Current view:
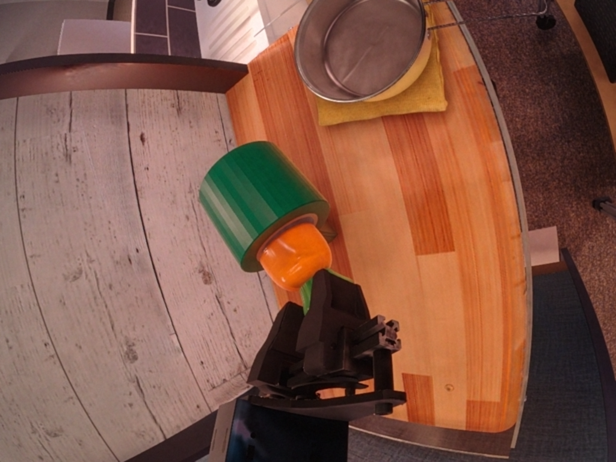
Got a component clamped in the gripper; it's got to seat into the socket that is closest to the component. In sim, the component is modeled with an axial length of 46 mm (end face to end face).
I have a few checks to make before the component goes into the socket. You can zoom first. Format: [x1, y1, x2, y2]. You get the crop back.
[230, 190, 340, 300]
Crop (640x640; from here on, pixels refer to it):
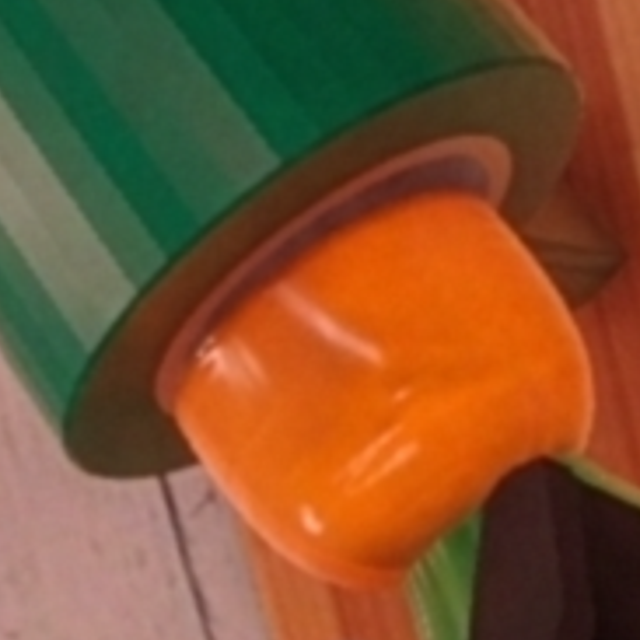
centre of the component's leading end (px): (332, 317)
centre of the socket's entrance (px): (337, 287)
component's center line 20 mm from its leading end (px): (451, 477)
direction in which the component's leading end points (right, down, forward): [-0.58, -0.73, 0.35]
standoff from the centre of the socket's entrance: 3.1 mm
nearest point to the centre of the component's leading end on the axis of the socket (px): (355, 310)
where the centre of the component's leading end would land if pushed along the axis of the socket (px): (314, 293)
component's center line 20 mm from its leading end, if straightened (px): (454, 477)

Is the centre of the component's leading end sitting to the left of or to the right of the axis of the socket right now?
left

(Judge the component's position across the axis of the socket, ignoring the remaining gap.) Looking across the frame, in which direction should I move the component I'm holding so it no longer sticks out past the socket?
To the right.

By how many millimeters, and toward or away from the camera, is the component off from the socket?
2.6 mm toward the camera.

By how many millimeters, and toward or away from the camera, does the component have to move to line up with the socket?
2.6 mm away from the camera.

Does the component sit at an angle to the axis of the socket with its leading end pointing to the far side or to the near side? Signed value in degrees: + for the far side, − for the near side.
3

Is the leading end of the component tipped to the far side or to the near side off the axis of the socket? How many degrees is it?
far side, 3°
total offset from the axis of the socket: 3.5 mm
